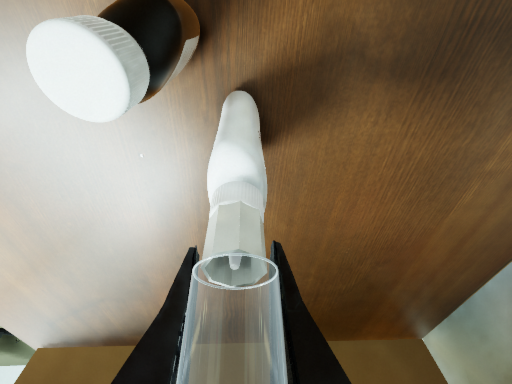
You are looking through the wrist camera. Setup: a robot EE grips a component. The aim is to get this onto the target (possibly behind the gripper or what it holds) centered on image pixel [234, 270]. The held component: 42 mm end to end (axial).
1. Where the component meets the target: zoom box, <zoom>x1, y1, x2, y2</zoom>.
<zoom>140, 160, 360, 380</zoom>
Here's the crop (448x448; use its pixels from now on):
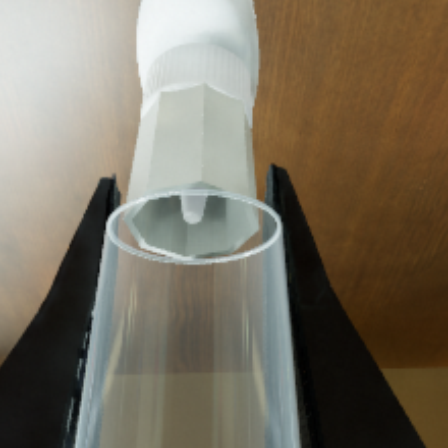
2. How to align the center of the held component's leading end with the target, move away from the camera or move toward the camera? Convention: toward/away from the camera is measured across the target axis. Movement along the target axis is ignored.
away
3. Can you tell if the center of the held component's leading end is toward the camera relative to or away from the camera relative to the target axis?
toward
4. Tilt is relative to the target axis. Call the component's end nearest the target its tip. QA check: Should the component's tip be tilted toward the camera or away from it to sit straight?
The tip should be tilted 10° away from the camera.
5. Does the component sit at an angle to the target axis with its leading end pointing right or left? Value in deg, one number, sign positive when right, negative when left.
-1
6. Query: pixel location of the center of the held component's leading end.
(195, 229)
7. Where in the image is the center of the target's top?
(192, 224)
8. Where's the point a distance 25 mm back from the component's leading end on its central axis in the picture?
(190, 398)
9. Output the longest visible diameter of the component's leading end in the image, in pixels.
175 px
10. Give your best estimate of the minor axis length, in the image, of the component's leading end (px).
72 px
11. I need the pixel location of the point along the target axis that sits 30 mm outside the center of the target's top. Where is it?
(184, 412)
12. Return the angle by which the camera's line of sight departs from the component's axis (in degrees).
67°
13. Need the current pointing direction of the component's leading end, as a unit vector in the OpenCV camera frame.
[-0.03, -0.75, 0.66]
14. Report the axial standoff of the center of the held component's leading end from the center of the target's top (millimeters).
3.5 mm
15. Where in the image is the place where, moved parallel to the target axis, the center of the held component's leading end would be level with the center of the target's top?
(195, 212)
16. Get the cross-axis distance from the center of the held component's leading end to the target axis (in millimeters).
3.7 mm
